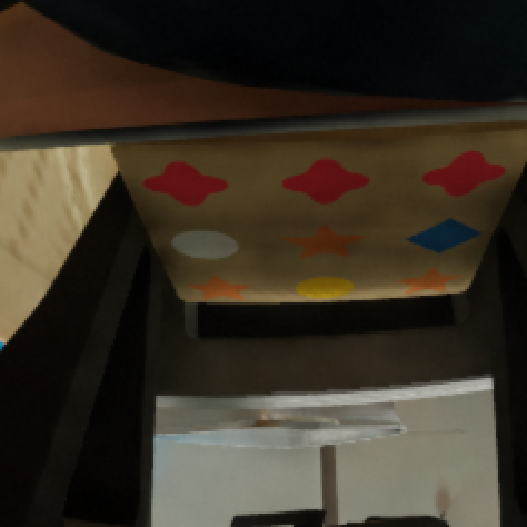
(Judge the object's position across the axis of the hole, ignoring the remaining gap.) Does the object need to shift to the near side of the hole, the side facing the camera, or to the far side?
near
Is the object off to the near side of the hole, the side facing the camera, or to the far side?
far
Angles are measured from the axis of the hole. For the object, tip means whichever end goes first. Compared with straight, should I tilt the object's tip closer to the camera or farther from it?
Farther from the camera.
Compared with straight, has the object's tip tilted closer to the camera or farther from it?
Closer to the camera.
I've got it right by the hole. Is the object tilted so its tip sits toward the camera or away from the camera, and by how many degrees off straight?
Tip toward the camera, 7°
